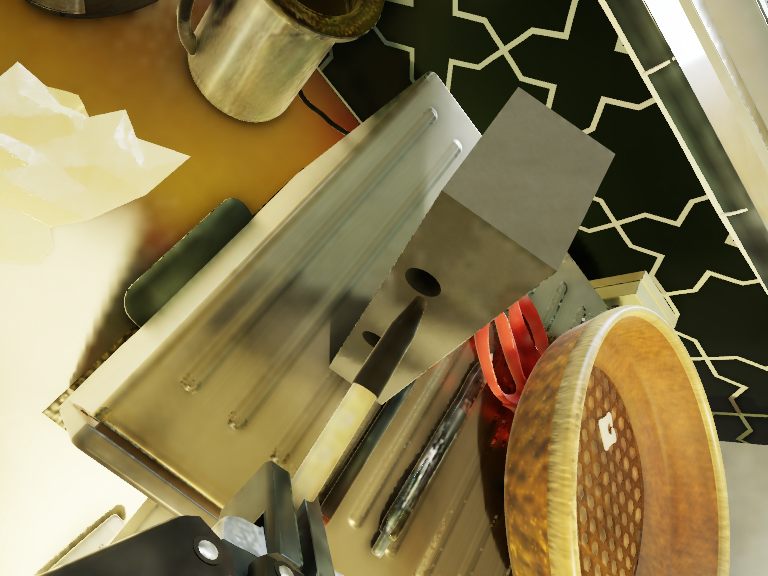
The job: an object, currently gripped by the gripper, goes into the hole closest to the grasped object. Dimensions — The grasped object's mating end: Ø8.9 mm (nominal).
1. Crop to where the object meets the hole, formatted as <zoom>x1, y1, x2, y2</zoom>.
<zoom>340, 240, 490, 390</zoom>
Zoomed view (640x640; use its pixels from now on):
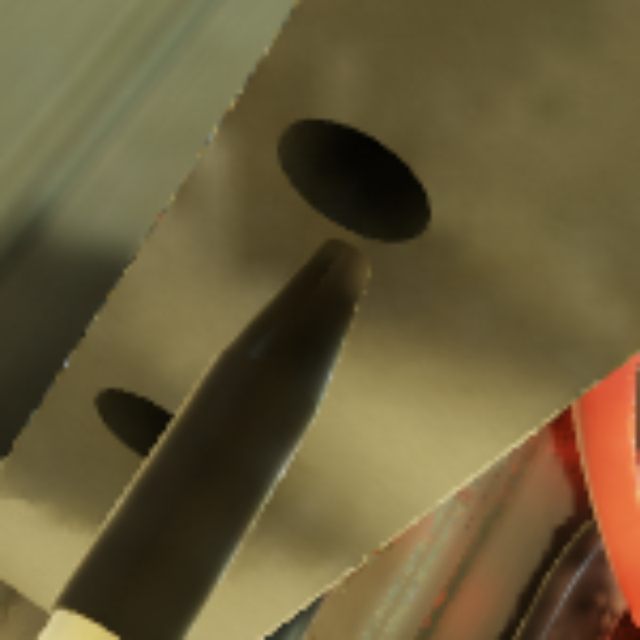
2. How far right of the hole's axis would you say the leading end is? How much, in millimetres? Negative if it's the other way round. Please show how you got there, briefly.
Leading end at (349, 253), hole at (352, 181)
Gap along the axis ≈ 5.1 mm
Pushed straight in, it lands at (381, 204)
Its miss has a component of 36.2 px right
Scale that way ≈ 13.34 px/mm
Offset = 36.2 / 13.34 = 2.7 mm
=> +2.7
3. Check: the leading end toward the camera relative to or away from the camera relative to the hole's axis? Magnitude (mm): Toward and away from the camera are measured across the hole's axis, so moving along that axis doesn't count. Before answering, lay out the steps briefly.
Leading end at (349, 253), hole at (352, 181)
Gap along the axis ≈ 5.1 mm
Pushed straight in, it lands at (381, 204)
Its miss has a component of 2.9 px away from the camera
Scale that way ≈ 7.09 px/mm
Offset = 2.9 / 7.09 = 0.4 mm
=> Away, 0.4 mm
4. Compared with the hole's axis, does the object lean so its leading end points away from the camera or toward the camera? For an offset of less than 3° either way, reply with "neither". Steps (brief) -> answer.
If it were straight, the object would be seen about 59° from end-on
It's seen about 67° from end-on
Its tail end leans 67 - 59 = 8° away from the camera, so its leading end points toward the camera
=> Toward
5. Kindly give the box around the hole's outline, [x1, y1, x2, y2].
[277, 118, 430, 242]
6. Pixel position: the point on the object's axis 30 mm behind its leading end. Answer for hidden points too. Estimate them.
(136, 594)
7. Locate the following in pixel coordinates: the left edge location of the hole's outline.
(280, 133)
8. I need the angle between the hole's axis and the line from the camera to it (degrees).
58°
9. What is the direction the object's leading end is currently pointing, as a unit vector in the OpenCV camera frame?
[0.52, -0.77, 0.37]
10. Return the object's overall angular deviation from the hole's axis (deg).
8°
